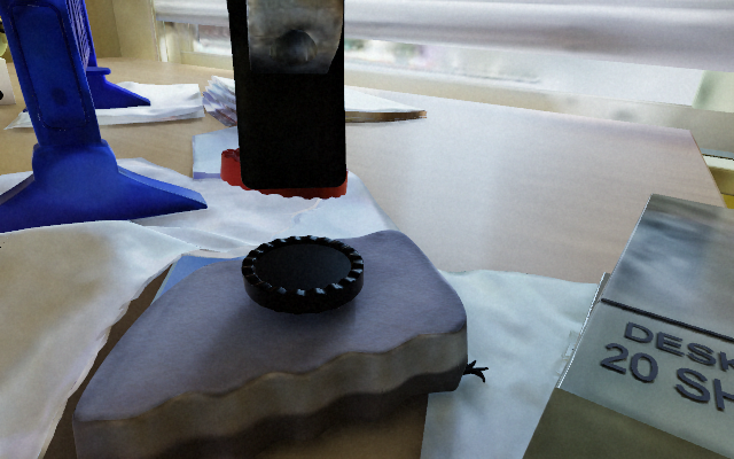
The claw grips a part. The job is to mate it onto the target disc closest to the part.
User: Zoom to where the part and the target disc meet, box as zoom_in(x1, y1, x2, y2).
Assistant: zoom_in(110, 60, 410, 360)
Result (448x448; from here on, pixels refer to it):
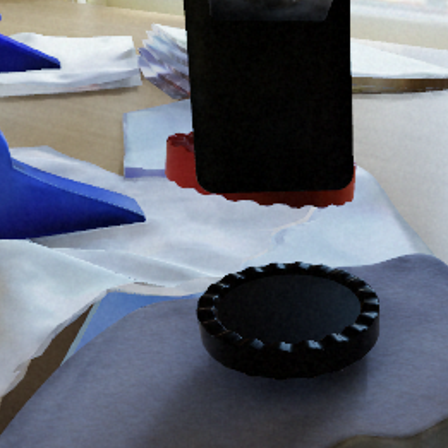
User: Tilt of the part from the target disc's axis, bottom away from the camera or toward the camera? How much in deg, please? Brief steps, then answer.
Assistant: If it were straight, the part would be seen about 70° from end-on
It's seen about 79° from end-on
Its top leans 79 - 70 = 9° away from the camera, so its bottom points toward the camera
So: Toward, 9°
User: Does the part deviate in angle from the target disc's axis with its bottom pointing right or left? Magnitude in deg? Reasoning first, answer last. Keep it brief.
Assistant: Bottom at (262, 185)
10 mm back along its center line: (269, 126)
If it were straight, that would be at (260, 127)
The difference has a component of 9.0 px right
At about 6.26 px/mm, that's 9.0 / 6.26 = 1.4 mm
Its top leans asin(1.4 / 10) = 8° that way, so its bottom points left
So: Left, 8°
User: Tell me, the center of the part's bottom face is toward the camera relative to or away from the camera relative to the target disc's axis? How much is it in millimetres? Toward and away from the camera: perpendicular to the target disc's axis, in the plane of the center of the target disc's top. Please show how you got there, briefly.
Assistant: Bottom at (262, 185), target disc at (289, 299)
Gap along the axis ≈ 19.0 mm
Pushed straight on, it lands at (265, 285)
Its miss has a component of 14.9 px away from the camera
Scale that way ≈ 2.72 px/mm
Offset = 14.9 / 2.72 = 5.5 mm
So: Away, 5.5 mm
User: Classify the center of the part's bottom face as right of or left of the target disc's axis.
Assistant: Left
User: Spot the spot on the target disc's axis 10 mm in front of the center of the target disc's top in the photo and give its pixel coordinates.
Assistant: (288, 247)
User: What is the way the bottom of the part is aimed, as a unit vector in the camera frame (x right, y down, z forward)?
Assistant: [-0.16, 0.95, 0.26]
